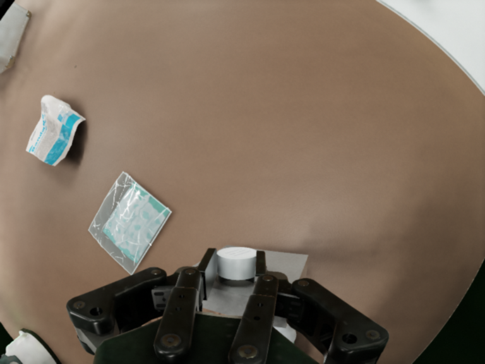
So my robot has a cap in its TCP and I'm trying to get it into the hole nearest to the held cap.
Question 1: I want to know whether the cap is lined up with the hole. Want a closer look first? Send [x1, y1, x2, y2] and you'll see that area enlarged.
[170, 230, 270, 330]
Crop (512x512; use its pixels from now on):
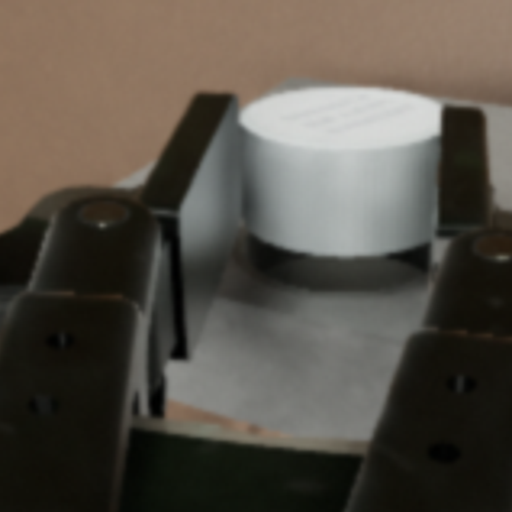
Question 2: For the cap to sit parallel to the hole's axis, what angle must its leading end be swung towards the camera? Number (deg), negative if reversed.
-4
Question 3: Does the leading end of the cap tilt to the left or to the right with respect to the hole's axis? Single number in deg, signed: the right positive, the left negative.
0
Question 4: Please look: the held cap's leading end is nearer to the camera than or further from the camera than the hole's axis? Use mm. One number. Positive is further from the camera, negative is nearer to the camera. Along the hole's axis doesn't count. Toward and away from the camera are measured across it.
-8
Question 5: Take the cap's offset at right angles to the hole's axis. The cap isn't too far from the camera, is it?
No, it isn't.
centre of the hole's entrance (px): [344, 244]
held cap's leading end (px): [347, 216]
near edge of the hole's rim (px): [344, 292]
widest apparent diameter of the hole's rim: 201 px
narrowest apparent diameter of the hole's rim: 89 px
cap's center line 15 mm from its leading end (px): [347, 117]
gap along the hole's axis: 9 mm
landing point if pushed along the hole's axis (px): [347, 270]
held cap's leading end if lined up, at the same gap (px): [344, 192]
